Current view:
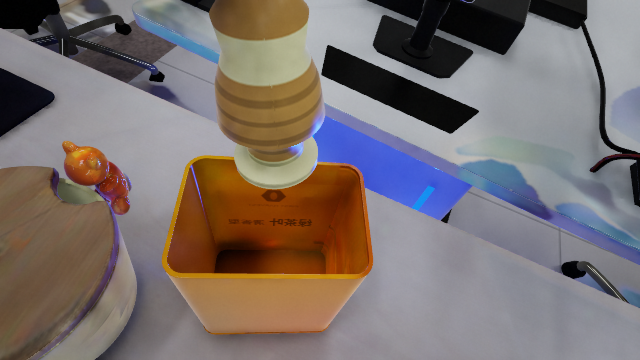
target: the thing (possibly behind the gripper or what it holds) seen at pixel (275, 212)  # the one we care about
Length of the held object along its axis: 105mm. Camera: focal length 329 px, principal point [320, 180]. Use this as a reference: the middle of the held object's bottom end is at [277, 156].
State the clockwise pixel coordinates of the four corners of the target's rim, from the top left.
[190, 157], [358, 166], [372, 274], [163, 273]

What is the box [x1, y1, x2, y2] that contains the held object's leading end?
[235, 128, 317, 189]

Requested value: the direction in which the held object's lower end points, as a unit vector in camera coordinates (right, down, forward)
[-0.02, 0.62, 0.78]

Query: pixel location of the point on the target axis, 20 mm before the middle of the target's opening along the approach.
[277, 187]

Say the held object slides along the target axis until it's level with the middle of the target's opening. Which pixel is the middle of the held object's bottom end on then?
[274, 204]

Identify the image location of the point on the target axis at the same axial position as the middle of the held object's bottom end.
[278, 165]

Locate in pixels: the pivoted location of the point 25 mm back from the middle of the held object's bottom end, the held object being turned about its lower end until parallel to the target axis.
[279, 105]

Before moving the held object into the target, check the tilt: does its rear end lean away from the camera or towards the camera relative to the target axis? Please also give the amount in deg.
3.7° away

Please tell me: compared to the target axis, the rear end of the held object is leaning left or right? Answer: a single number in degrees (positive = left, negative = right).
6.8

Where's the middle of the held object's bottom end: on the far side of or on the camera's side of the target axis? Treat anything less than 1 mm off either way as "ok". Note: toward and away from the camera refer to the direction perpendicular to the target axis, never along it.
Far side

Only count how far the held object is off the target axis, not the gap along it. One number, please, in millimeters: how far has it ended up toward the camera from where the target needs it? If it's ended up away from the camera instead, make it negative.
-4.0 mm

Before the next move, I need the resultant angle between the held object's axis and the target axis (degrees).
7.7
